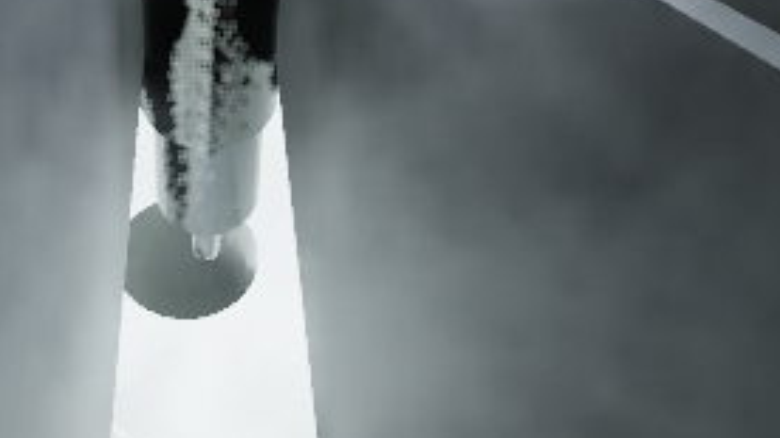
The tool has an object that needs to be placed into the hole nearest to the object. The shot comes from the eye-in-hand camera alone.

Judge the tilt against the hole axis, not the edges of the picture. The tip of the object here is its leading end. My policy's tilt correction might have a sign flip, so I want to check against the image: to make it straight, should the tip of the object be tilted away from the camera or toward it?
The tip should be tilted toward the camera.

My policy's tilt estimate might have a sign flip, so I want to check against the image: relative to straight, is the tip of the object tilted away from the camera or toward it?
The tip is tilted away from the camera.

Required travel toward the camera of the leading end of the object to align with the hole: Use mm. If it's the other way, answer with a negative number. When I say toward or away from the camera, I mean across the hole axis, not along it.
-3

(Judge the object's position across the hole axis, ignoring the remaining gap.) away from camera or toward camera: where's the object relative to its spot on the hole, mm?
toward camera, 3 mm

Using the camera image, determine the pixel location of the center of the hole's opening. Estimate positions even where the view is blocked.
(186, 256)

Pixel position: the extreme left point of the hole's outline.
(113, 258)

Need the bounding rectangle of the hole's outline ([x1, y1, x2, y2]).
[113, 196, 258, 319]

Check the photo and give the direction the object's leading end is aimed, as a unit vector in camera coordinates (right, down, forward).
[-0.03, 0.54, 0.84]

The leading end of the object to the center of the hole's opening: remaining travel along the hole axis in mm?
6 mm

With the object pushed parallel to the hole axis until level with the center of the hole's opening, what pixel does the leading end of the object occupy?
(206, 289)

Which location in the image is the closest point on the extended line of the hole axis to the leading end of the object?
(185, 219)

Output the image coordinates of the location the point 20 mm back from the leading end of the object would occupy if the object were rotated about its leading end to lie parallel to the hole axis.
(204, 103)
